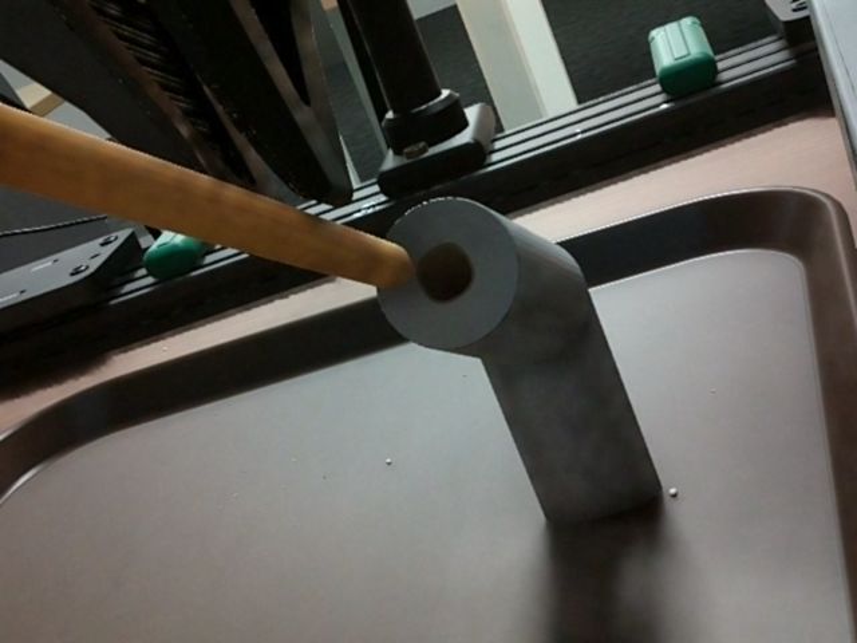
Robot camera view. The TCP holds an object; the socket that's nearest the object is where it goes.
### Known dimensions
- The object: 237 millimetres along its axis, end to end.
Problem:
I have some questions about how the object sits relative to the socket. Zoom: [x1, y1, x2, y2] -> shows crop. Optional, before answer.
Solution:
[320, 190, 510, 380]
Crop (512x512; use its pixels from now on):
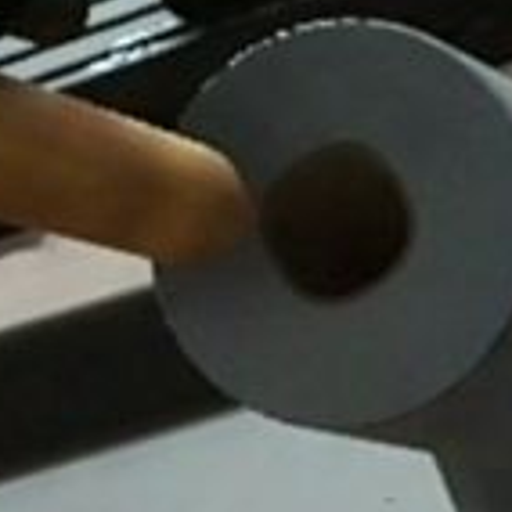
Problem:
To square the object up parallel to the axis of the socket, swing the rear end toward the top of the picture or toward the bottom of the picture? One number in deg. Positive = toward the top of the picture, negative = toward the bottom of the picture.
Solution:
0
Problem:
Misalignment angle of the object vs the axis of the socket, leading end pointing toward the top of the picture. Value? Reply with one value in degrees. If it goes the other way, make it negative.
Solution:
0
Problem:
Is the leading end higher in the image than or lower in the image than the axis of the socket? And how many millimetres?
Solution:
lower, 2.1 mm
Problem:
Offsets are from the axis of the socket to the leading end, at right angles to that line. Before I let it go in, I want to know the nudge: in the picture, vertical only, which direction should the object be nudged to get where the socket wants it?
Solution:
Up
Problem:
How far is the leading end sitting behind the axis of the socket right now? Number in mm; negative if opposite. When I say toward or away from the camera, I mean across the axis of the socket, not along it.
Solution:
+5.0
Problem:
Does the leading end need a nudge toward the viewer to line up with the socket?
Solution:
yes
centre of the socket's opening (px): (337, 223)
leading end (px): (203, 211)
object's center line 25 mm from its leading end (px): (45, 161)
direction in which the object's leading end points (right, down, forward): [0.34, 0.08, 0.94]
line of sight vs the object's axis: 23°
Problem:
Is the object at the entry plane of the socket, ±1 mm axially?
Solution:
no
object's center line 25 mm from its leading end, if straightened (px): (48, 159)
